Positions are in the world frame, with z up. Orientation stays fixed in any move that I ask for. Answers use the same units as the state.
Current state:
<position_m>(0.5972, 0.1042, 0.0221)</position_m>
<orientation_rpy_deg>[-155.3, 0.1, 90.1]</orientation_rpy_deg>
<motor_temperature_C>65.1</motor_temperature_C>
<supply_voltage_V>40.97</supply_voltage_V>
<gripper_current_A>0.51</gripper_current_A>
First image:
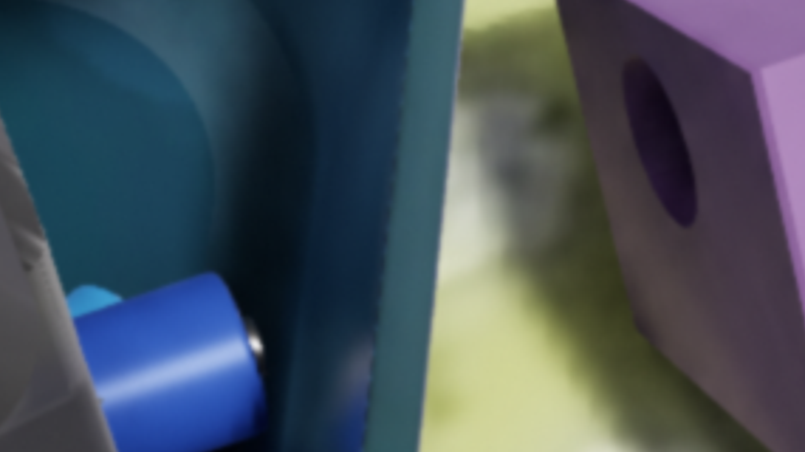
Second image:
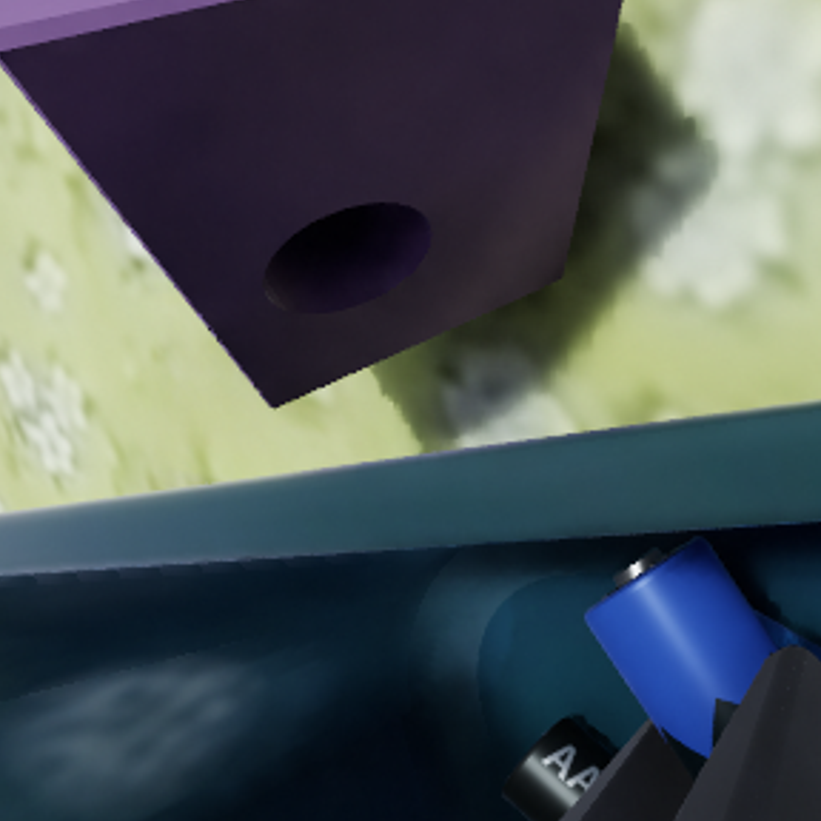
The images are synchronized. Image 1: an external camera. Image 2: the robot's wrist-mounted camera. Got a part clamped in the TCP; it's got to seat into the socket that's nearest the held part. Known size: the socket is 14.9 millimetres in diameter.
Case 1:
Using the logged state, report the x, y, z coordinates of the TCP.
(0.5972, 0.1042, 0.0221)
